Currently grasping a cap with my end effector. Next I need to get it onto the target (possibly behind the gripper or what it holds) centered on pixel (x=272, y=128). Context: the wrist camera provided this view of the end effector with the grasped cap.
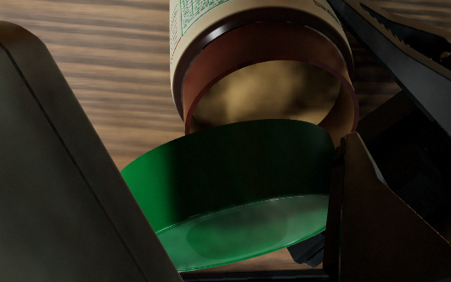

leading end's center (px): (224, 173)
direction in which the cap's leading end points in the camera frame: [-0.25, -0.91, 0.33]
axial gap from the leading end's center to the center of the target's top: 22.1 mm
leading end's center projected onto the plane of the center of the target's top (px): (218, 124)
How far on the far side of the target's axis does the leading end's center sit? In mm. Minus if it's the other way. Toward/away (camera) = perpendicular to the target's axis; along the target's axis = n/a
-6.0
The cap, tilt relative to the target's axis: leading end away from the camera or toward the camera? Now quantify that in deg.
22° toward
